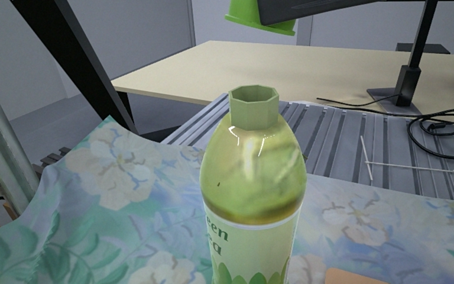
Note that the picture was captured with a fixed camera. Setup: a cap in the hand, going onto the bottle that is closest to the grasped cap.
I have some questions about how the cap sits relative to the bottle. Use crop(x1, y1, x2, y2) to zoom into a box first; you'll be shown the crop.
crop(200, 0, 340, 140)
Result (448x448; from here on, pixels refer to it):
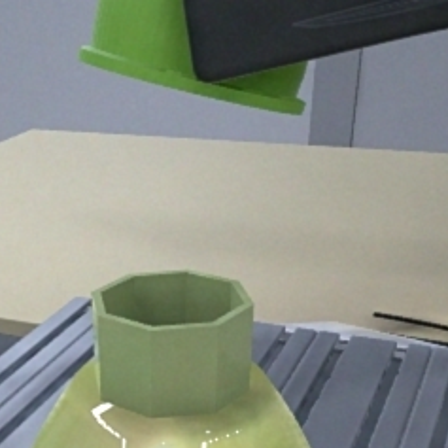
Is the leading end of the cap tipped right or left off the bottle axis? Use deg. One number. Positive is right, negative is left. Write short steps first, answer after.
Leading end at [189, 86]
10 mm back along its center line: [209, 10]
If it were straight, that would be at [191, 9]
The difference has a component of 18.0 px right
At about 7.27 px/mm, that's 18.0 / 7.27 = 2.5 mm
Its top leans asin(2.5 / 10) = 14° that way, so its leading end points left
So: -14
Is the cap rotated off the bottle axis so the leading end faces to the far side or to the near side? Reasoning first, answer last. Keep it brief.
If it were straight, the cap would be seen about 81° from end-on
It's seen about 87° from end-on
Its top leans 87 - 81 = 6° to the far side, so its leading end points to the near side
So: near side
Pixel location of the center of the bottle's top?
[170, 297]
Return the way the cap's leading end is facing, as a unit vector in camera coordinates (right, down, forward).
[-0.21, 0.87, 0.44]
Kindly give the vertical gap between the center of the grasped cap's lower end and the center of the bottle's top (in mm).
31.8 mm
